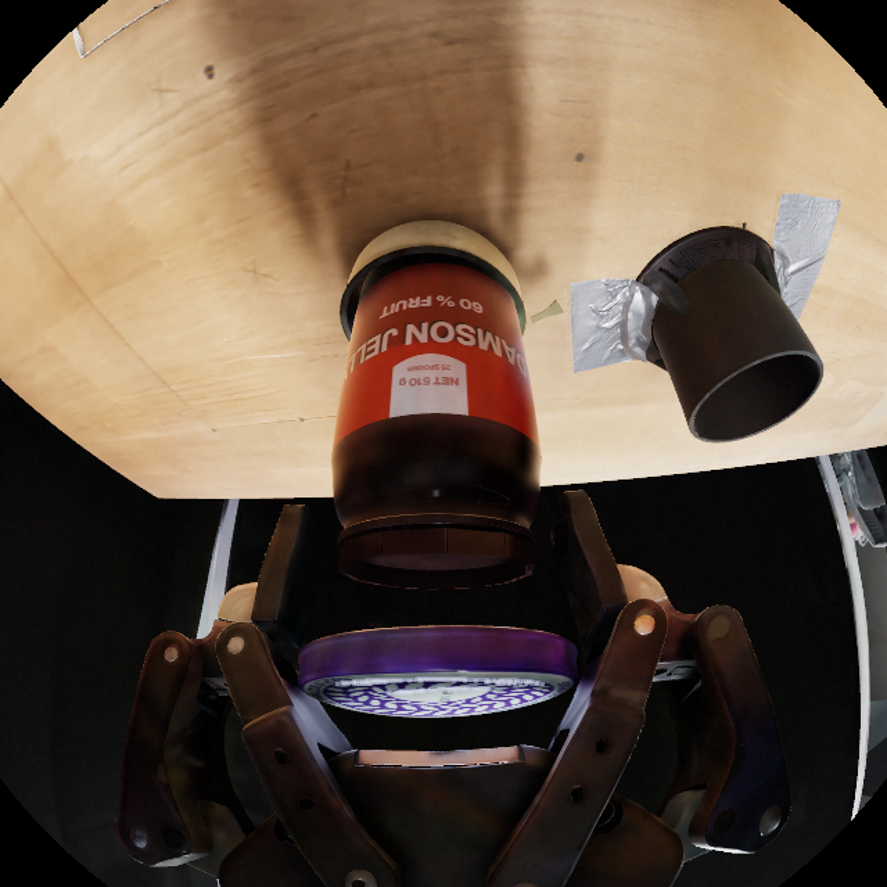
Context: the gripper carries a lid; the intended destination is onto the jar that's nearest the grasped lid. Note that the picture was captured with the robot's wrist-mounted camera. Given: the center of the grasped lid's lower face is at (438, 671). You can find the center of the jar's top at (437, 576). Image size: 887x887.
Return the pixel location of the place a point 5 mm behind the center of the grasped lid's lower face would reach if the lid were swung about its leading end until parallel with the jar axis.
(438, 690)
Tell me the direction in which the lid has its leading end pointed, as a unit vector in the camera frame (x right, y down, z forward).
[-0.03, -0.67, 0.74]
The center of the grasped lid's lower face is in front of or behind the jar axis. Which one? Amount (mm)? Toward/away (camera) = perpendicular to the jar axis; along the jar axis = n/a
Can't tell exactly from this view: probably between 28.0 mm in front and 17.0 mm in front. A closer look or another angle would help.
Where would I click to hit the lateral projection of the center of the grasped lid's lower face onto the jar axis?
(437, 666)
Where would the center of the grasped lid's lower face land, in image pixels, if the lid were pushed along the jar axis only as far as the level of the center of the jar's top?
(437, 563)
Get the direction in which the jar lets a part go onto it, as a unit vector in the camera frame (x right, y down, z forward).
[-0.01, -0.87, 0.50]
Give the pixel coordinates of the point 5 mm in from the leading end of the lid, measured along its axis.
(438, 690)
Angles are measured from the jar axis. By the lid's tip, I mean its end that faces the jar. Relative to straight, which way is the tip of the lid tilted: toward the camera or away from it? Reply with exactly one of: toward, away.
away
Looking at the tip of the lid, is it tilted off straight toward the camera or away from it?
Away
